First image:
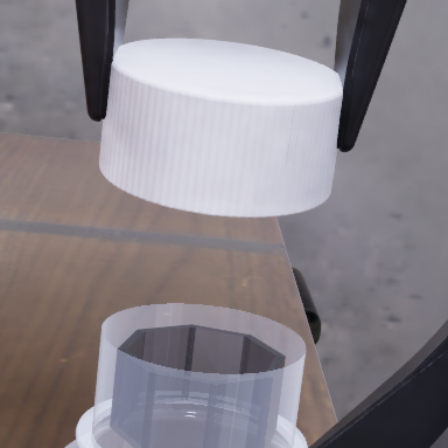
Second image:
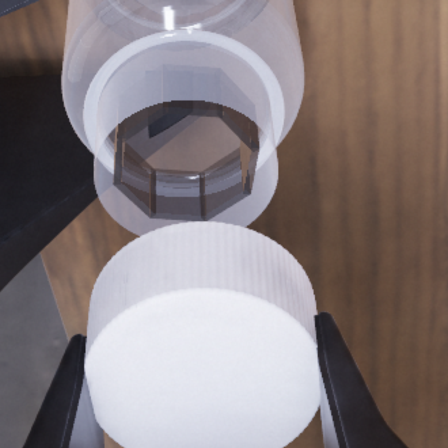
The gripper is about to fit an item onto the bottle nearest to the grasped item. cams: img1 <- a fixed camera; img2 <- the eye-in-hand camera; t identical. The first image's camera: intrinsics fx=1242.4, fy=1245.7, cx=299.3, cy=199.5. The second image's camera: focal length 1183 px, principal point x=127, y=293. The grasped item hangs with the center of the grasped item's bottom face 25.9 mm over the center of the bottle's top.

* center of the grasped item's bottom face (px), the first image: x=216, y=175
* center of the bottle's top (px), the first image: x=202, y=351
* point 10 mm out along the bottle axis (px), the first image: x=208, y=290
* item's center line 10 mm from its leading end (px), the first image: x=223, y=115
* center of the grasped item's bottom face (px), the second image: x=202, y=314
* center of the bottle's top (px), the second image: x=185, y=167
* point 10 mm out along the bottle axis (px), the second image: x=187, y=204
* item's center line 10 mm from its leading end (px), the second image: x=202, y=353
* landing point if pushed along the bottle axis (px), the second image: x=196, y=212
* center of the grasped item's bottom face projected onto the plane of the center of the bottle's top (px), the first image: x=199, y=330
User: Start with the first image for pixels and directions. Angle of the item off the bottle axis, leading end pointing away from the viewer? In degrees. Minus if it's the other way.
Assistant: +7.1
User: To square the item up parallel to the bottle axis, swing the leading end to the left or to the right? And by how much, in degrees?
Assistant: right, 0.9°
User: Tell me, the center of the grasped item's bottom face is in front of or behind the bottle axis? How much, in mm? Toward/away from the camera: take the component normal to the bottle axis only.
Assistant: behind, 10.4 mm
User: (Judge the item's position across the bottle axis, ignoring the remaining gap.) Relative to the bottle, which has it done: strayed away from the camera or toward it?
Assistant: away
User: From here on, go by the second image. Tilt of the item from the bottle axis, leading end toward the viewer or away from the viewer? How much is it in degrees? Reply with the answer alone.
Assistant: away, 7.0°
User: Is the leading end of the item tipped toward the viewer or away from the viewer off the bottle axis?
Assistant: away
